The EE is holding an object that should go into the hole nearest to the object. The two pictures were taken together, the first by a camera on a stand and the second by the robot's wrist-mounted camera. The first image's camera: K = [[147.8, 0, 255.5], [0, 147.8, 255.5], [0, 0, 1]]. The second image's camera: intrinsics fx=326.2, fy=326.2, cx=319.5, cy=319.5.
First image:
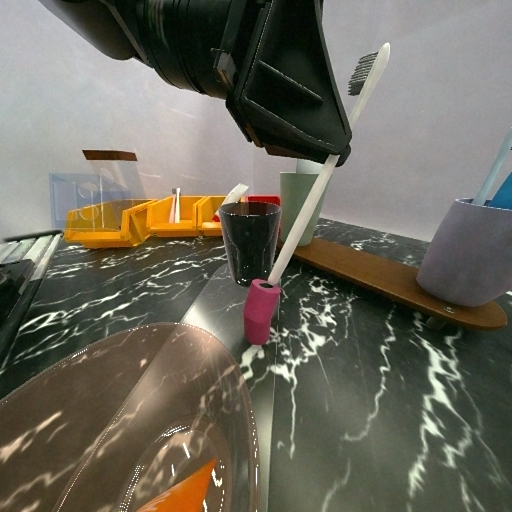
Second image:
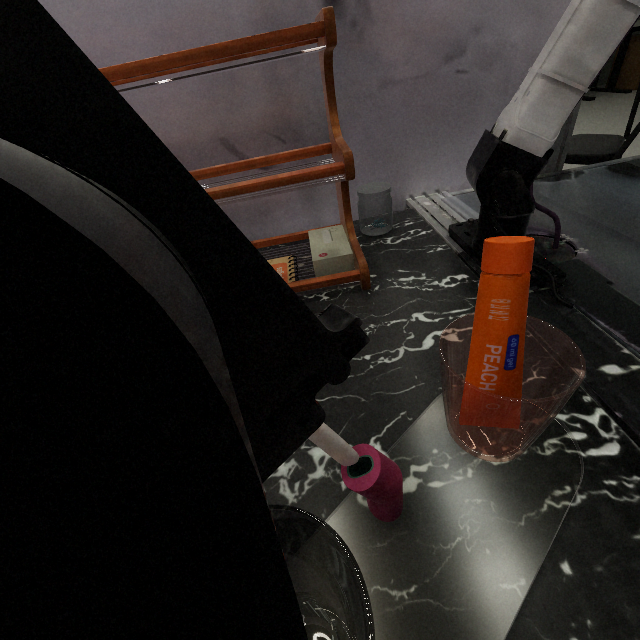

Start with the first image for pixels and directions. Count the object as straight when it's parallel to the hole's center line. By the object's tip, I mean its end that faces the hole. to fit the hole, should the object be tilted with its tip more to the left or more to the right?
right
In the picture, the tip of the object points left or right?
left
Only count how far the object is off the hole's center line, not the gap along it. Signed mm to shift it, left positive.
3.9 mm
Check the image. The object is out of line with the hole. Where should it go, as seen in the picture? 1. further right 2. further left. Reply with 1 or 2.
2
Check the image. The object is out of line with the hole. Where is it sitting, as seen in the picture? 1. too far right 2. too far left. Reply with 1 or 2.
1
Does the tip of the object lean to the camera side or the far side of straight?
It leans to the far side, by 5°.
